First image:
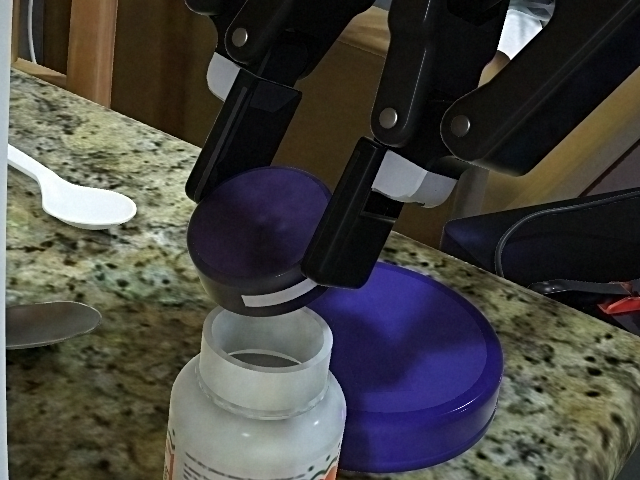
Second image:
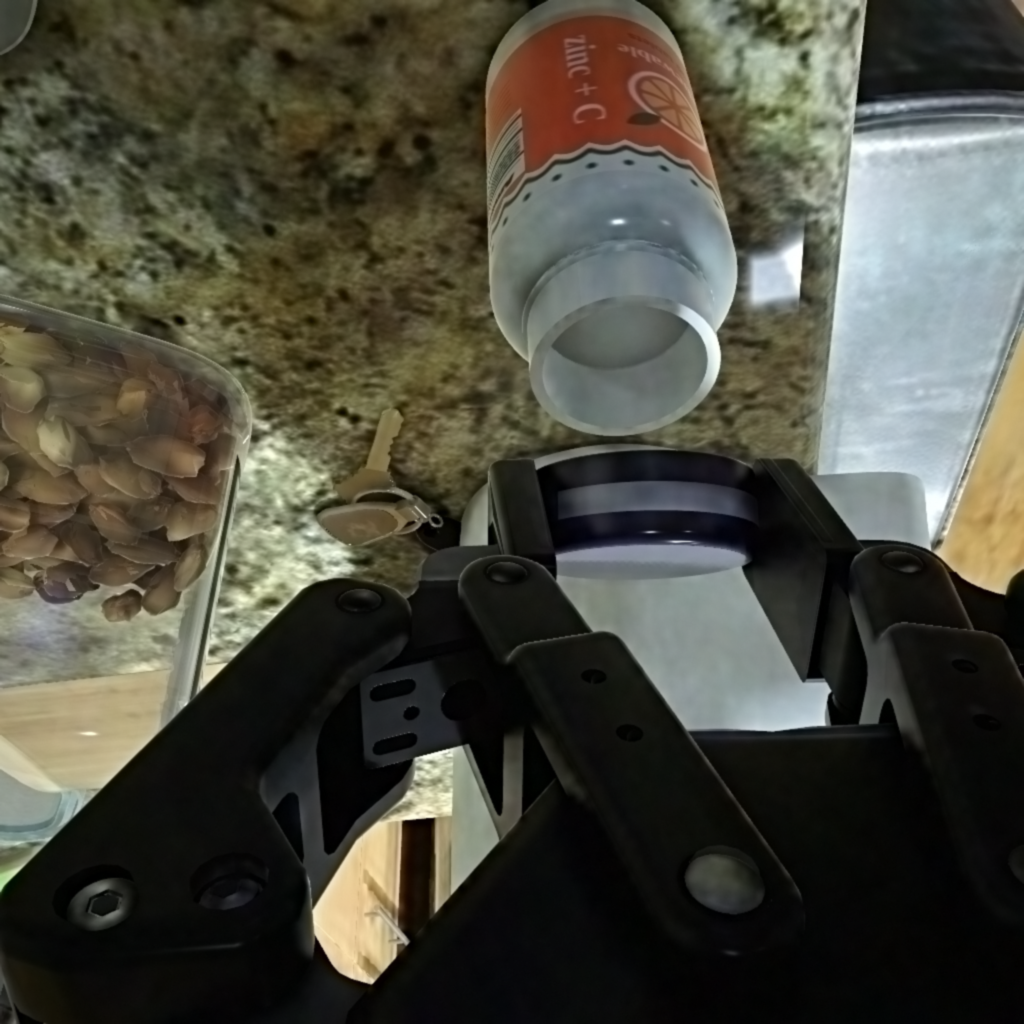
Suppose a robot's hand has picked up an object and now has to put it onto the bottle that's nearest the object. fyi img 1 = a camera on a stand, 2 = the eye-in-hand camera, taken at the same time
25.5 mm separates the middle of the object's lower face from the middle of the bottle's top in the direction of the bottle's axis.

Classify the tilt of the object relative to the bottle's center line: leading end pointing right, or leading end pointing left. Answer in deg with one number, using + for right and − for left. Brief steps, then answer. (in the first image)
Leading end at (273, 256)
10 mm back along its center line: (264, 232)
If it were straight, that would be at (277, 224)
The difference has a component of 11.6 px left
At about 3.89 px/mm, that's 11.6 / 3.89 = 3.0 mm
Its rear end leans asin(3.0 / 10) = 17° that way, so its leading end points right
=> +17
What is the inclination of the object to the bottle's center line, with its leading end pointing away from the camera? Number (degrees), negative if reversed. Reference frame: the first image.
+20
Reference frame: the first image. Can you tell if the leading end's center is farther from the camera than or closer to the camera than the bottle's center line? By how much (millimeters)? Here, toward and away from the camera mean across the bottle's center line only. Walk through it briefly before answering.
The first image: leading end at (273, 256), bottle at (268, 332)
The second image: leading end at (637, 480), bottle at (624, 370)
Let g be the gap along the axis, d the offset away from the first image's camera, and s the offset to the right in the first image
s ≈ -1.3 mm
In the first image it looks 19.9 mm out along the axis: 0.81 g + 0.58 d = 19.9
In the second image it looks 19.0 mm out along the axis: 0.69 g - 0.63 d - 0.35 s = 19.0
Solving: g = 25.6 mm, d = -1.4 mm
=> 1.4 mm closer
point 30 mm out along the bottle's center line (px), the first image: (280, 240)
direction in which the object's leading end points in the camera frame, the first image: [0.19, 0.63, 0.75]
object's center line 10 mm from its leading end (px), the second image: (639, 536)
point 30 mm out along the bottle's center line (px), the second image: (642, 492)
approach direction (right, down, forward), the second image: [-0.03, -0.78, 0.63]
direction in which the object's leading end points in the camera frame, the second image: [-0.01, -0.98, 0.22]
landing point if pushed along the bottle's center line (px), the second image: (623, 378)
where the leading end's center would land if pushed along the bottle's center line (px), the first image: (262, 335)
